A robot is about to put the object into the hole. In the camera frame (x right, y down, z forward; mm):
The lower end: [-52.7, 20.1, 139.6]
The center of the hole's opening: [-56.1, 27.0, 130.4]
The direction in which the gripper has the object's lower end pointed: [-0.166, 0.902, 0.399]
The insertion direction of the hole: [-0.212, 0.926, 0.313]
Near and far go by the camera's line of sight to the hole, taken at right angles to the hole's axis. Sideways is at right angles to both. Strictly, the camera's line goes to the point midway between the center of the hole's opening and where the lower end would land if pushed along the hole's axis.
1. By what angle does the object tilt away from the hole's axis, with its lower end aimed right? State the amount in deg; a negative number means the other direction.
4.0
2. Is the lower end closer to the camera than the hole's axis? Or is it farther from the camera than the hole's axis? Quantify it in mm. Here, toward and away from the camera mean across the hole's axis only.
Farther, 9.6 mm
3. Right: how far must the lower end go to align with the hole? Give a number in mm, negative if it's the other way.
-5.8
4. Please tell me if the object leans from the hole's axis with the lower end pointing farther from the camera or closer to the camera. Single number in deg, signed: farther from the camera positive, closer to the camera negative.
4.0
